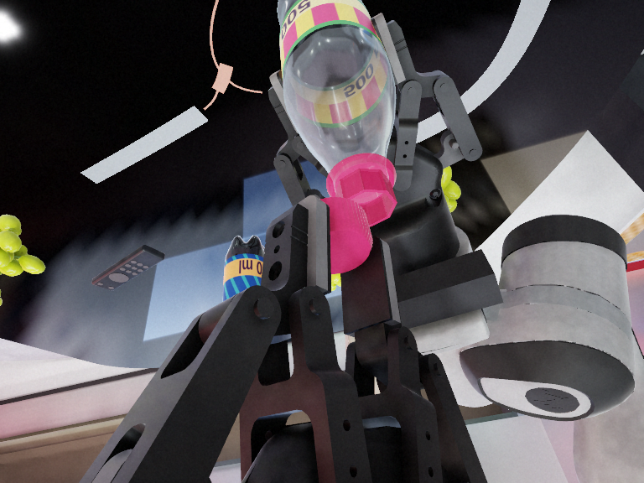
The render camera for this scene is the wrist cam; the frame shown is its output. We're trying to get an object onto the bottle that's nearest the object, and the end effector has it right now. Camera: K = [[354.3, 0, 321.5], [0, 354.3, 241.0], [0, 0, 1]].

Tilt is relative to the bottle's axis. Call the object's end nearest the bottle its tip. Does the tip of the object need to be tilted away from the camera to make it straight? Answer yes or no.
no

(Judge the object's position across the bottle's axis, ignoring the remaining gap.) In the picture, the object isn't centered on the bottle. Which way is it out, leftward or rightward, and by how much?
Leftward, 16.7 mm

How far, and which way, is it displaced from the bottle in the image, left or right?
16.7 mm left

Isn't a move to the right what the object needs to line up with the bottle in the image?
Yes
